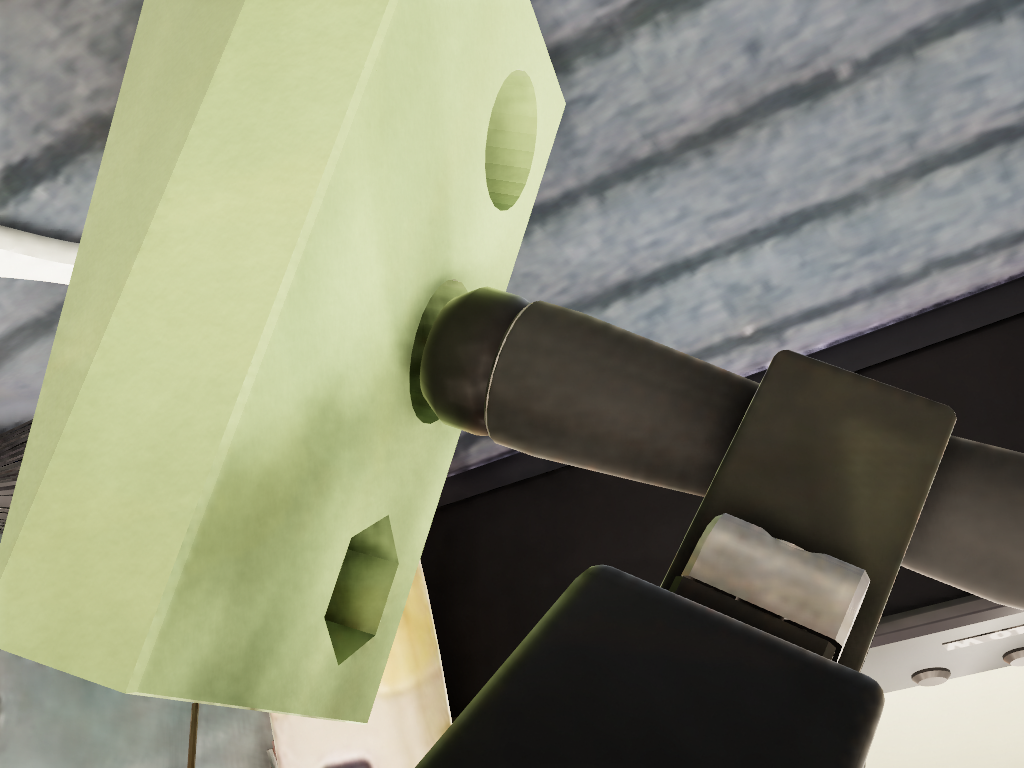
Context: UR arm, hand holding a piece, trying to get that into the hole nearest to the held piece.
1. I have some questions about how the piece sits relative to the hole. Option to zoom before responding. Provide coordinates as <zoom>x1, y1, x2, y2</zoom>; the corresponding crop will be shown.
<zoom>250, 70, 830, 650</zoom>
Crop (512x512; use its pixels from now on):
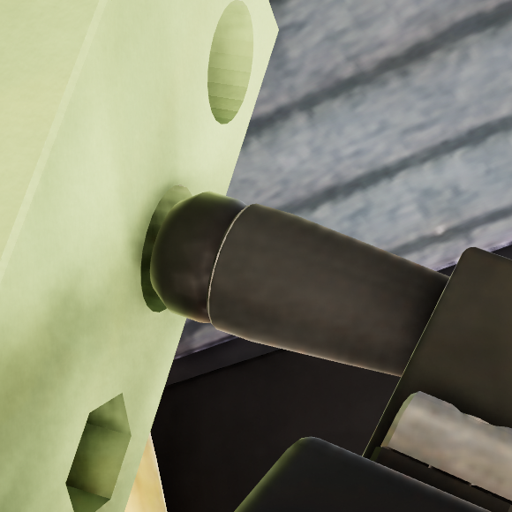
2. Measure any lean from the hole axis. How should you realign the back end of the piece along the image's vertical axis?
Tilt it up
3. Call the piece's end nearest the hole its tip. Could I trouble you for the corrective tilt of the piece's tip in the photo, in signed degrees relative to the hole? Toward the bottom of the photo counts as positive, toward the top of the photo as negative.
+5°
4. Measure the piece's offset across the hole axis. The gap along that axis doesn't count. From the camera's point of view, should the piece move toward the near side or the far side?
Toward the far side.
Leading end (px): (165, 243)
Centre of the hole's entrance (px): (169, 248)
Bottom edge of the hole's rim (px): (156, 312)
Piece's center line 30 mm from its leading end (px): (335, 297)
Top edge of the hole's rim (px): (183, 184)
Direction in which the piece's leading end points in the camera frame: [-0.90, -0.29, 0.32]
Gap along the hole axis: 2 mm
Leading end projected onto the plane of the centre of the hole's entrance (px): (156, 242)
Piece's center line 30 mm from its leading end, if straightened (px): (340, 280)
